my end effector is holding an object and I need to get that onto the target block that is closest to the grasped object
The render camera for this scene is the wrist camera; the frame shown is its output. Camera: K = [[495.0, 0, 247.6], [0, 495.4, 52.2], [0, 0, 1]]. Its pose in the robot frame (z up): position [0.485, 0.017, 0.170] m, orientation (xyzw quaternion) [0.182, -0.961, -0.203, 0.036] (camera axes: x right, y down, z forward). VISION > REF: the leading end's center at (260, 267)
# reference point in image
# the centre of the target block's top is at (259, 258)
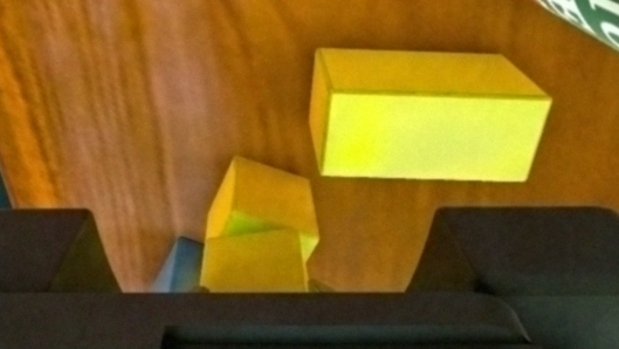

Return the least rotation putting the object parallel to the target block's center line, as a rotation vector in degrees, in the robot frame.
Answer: [1, 0, 0]
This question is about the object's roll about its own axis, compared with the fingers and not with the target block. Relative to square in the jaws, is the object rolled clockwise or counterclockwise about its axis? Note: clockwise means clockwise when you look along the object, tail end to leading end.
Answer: counterclockwise
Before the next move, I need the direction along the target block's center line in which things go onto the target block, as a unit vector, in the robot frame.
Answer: [0.00, 0.00, -1.00]
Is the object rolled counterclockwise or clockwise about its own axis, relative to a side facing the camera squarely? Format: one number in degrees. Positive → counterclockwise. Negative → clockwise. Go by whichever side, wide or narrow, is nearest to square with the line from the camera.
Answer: 9
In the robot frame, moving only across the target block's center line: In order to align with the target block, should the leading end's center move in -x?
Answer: no
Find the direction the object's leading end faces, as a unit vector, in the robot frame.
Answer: [0.00, -0.02, -1.00]
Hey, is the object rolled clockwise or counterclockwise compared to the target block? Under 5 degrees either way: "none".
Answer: counterclockwise
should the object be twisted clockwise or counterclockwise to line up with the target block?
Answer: clockwise
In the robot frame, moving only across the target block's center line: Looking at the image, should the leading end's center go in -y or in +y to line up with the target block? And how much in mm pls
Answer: 2.3 mm -y
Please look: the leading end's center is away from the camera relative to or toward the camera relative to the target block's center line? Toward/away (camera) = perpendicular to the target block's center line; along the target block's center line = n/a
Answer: away
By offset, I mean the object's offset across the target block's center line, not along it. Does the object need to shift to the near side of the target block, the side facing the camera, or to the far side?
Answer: near
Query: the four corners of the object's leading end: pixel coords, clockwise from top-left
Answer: (205, 236), (299, 225), (311, 295), (224, 305)
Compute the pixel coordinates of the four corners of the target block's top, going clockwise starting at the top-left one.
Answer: (231, 210), (321, 238), (284, 301), (199, 277)
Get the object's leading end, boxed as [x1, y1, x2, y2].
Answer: [205, 225, 311, 305]
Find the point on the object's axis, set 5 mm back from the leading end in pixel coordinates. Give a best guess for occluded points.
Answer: (260, 280)
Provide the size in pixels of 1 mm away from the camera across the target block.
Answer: 2.4
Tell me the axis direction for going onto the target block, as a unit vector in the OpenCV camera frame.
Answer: [0.01, -0.40, 0.92]
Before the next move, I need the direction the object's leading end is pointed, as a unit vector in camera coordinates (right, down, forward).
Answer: [0.02, -0.42, 0.91]
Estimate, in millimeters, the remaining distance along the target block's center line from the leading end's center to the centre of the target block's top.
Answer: 1.1 mm
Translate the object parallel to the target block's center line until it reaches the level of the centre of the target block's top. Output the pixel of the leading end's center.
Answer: (260, 264)
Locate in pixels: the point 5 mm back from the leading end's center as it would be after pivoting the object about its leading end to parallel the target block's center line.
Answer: (260, 280)
